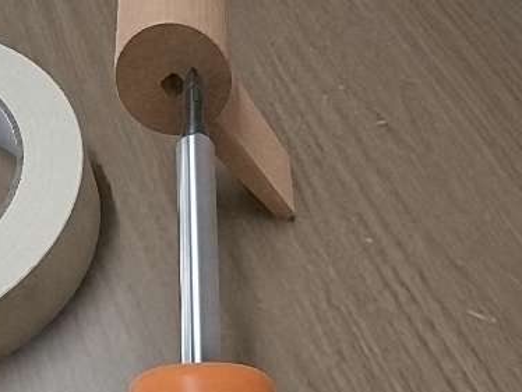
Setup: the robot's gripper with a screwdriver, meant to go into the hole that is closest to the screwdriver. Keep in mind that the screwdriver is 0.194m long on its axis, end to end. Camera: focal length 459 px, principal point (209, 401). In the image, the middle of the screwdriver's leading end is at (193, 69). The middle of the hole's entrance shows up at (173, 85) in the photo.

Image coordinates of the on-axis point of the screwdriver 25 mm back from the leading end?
(195, 169)

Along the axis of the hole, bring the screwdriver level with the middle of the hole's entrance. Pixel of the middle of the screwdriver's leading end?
(193, 65)

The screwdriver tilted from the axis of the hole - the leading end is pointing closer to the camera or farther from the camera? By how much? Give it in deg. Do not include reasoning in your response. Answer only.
9.6 deg closer

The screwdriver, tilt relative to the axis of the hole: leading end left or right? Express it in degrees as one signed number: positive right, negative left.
-0.7

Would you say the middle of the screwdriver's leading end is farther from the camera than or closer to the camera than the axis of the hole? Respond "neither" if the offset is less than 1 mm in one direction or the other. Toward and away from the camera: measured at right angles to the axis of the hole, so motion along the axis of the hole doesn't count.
closer

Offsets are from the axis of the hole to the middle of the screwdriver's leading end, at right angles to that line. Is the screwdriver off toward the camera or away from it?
toward
